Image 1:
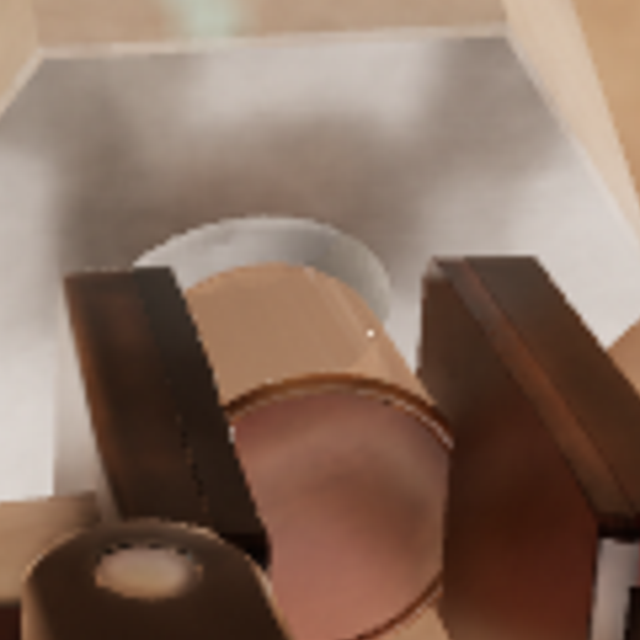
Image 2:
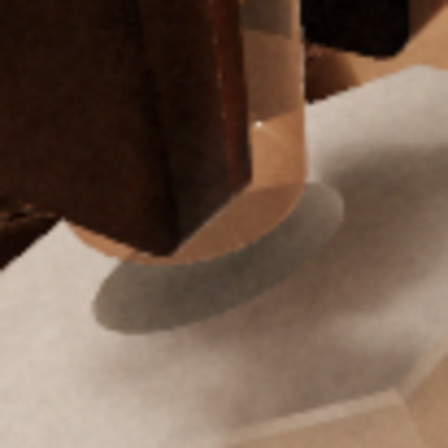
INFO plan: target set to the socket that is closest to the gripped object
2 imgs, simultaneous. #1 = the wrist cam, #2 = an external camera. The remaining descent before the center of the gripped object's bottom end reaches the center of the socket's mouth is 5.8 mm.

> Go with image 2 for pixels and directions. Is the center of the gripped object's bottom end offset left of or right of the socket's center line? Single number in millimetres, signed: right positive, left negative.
0
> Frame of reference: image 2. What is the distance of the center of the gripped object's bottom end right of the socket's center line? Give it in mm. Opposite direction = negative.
0
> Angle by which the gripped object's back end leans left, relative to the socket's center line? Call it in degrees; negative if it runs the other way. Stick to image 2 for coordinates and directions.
-13.0
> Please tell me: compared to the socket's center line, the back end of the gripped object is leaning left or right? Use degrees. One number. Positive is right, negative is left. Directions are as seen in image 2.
13.0
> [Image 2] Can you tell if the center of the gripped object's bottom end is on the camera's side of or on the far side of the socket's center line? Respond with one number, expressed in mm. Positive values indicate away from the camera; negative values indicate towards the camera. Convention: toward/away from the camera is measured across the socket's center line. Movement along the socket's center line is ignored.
0
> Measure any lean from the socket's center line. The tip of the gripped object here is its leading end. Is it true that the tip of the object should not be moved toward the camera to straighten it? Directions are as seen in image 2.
No
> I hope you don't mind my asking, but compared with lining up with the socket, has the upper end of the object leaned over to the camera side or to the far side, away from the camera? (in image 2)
Camera side
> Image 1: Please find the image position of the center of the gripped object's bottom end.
(255, 379)
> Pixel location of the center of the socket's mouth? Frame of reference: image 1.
(244, 317)
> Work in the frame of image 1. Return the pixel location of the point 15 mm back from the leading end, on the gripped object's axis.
(300, 485)
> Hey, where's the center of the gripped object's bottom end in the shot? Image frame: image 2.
(181, 188)
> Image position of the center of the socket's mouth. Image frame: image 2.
(213, 255)
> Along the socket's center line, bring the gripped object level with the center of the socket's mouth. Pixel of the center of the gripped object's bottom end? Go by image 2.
(213, 254)
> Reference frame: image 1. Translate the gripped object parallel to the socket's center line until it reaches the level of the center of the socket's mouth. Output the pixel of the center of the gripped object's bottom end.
(243, 317)
